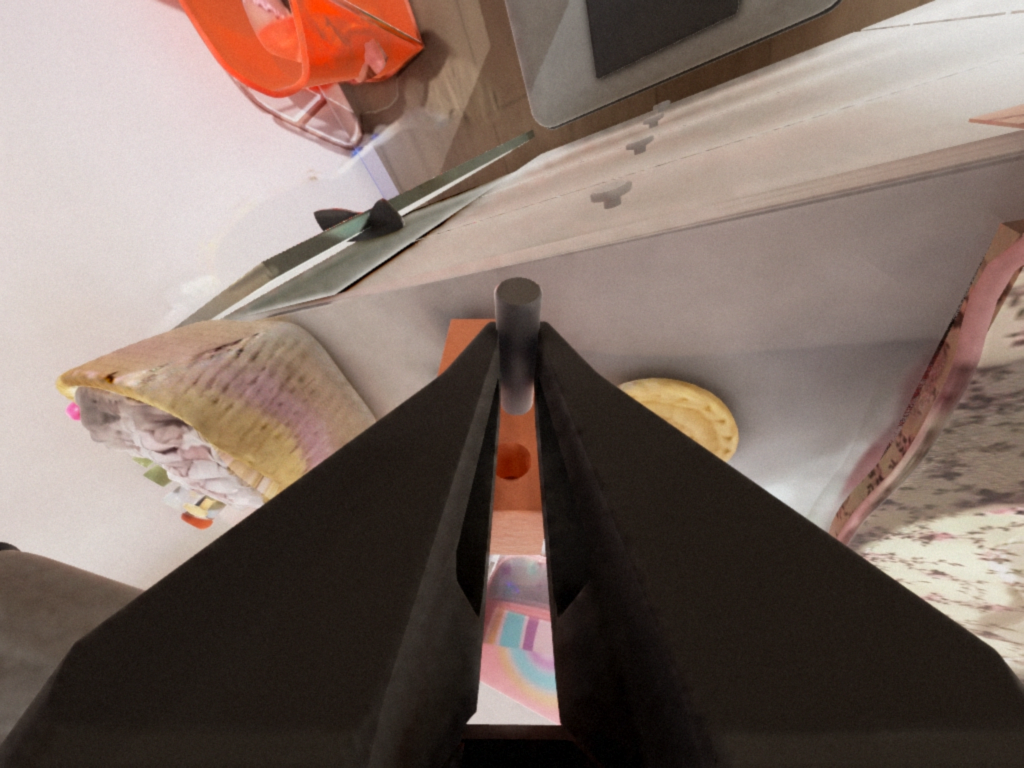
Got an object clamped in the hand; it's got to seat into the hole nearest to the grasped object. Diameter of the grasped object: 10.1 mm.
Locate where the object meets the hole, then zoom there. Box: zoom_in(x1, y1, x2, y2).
zoom_in(410, 290, 630, 510)
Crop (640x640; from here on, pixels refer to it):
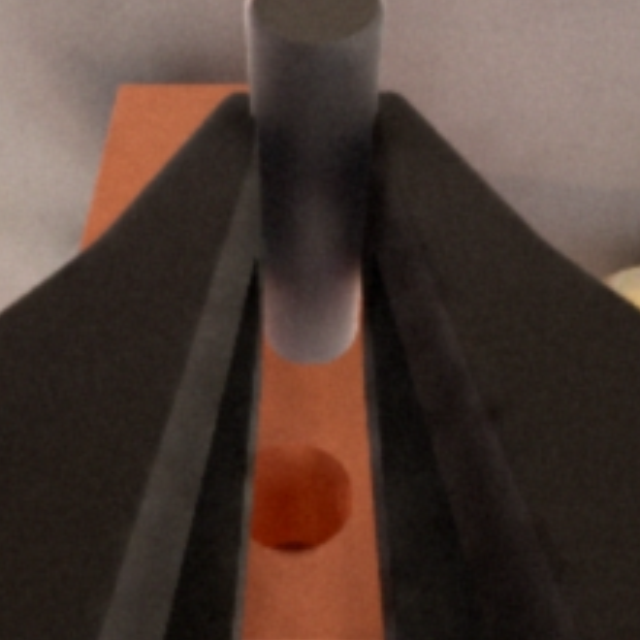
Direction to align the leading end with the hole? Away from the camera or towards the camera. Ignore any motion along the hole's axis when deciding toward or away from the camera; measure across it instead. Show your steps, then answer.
Leading end at (309, 332), hole at (292, 494)
Gap along the axis ≈ 23.9 mm
Pushed straight in, it lands at (309, 451)
Its miss has a component of 43.3 px away from the camera
Scale that way ≈ 6.86 px/mm
Offset = 43.3 / 6.86 = 6.3 mm
Answer: Towards
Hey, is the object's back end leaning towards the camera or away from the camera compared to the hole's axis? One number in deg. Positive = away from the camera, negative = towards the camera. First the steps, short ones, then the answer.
Leading end at (309, 332)
30 mm back along its center line: (313, 142)
If it were straight, that would be at (311, 109)
The difference has a component of 30.1 px towards the camera
At about 7.12 px/mm, that's 30.1 / 7.12 = 4.2 mm
Its back end leans asin(4.2 / 30) = 8° that way, so its leading end points away from the camera
Answer: -8
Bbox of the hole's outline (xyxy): [230, 442, 353, 551]
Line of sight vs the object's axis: 32°
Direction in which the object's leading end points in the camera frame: [0.00, 0.58, 0.81]
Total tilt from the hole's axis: 8°
